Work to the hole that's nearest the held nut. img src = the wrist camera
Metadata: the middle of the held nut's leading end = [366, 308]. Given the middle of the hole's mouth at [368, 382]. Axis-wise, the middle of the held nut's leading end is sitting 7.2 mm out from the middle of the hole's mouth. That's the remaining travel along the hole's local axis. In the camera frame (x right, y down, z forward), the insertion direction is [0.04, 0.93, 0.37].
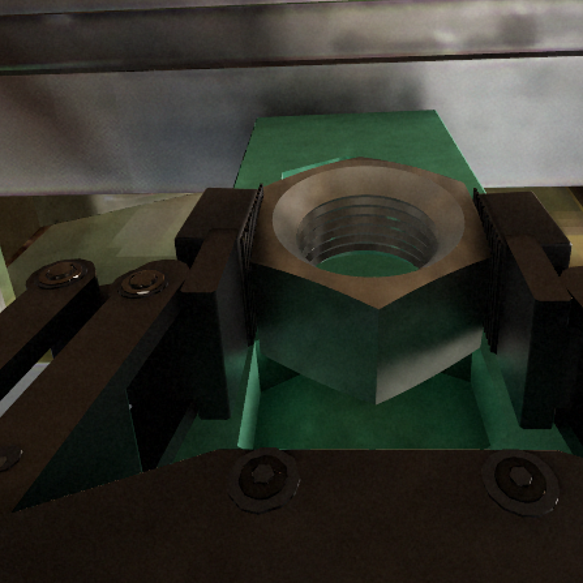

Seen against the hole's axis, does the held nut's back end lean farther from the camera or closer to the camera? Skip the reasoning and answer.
Closer

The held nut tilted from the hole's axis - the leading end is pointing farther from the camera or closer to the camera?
Farther

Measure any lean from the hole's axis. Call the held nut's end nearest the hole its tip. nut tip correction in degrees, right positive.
2

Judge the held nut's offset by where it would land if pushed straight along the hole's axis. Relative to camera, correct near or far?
Near

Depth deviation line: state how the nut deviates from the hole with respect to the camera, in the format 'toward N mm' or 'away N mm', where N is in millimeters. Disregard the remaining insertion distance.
away 9 mm
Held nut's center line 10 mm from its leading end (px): [367, 261]
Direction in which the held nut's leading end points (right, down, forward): [0.01, 0.88, 0.48]
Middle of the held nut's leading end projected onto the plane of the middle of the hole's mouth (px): [367, 343]
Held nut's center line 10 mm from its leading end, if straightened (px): [364, 256]
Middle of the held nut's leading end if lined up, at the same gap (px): [367, 344]
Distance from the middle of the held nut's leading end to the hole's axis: 9 mm
